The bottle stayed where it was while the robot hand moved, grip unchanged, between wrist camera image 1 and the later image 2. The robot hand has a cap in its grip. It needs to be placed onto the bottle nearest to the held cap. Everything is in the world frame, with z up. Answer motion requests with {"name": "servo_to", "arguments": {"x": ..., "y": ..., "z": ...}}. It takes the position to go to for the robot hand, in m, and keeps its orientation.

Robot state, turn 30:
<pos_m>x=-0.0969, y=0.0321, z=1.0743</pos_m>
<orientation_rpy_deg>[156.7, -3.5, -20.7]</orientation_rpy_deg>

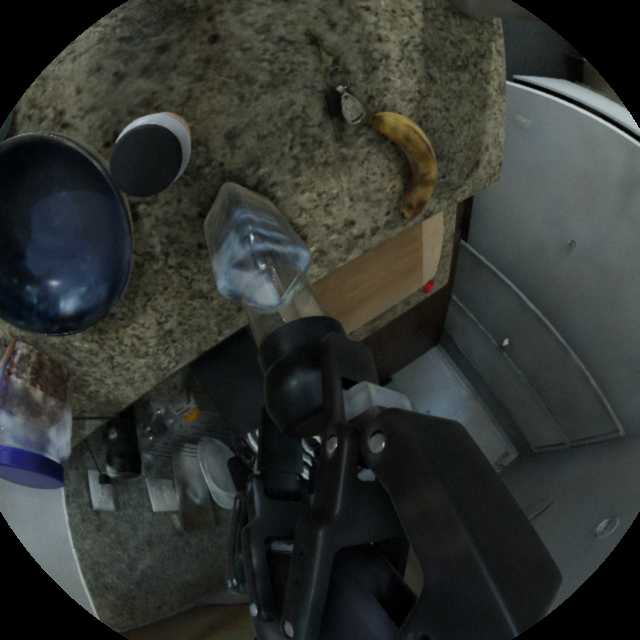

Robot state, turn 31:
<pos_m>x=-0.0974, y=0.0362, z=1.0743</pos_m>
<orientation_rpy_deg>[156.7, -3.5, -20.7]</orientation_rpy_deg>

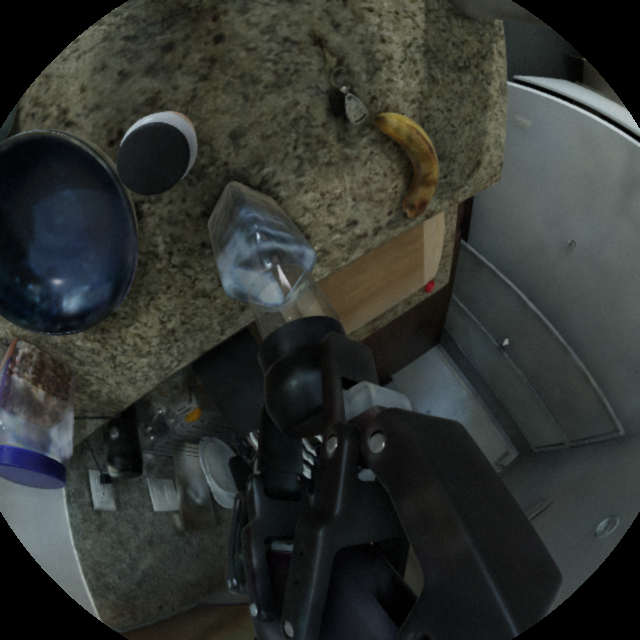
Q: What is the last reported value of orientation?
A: [156.7, -3.5, -20.7]
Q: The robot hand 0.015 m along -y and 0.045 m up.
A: {"name": "servo_to", "arguments": {"x": -0.0974, "y": 0.0212, "z": 1.1193}}
